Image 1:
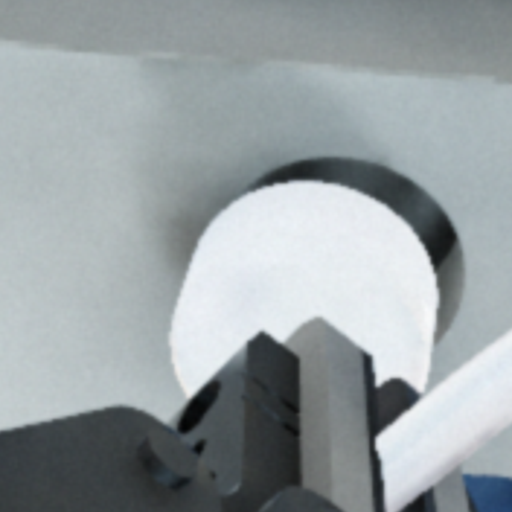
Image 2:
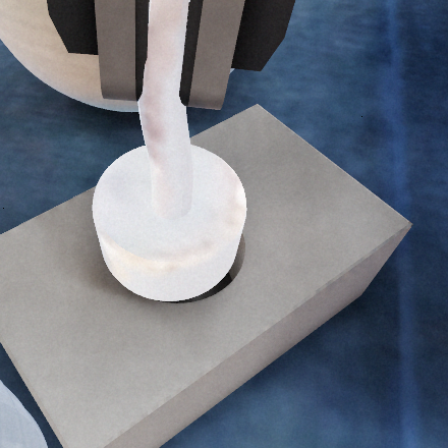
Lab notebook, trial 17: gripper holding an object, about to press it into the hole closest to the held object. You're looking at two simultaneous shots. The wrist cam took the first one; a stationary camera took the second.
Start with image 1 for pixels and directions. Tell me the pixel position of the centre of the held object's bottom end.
(315, 283)
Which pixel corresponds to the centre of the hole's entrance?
(336, 274)
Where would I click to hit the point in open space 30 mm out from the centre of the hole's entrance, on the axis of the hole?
(322, 401)
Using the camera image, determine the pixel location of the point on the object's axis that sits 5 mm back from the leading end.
(310, 305)
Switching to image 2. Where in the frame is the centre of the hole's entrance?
(177, 243)
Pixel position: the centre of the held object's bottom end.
(169, 243)
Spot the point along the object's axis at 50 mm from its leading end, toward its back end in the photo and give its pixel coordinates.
(172, 41)
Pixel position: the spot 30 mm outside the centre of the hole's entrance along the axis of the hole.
(180, 143)
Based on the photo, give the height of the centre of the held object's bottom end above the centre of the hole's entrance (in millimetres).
2.4 mm
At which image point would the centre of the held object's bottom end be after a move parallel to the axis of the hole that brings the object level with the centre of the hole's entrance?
(169, 249)
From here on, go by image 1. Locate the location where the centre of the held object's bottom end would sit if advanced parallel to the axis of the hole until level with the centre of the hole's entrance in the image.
(316, 274)
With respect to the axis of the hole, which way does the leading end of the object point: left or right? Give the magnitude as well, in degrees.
right, 3°
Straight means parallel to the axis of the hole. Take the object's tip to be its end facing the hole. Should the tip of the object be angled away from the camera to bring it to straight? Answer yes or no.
yes
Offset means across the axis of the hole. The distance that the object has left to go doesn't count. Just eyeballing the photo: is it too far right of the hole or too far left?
It's too far left.
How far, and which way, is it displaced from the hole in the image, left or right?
2.5 mm left
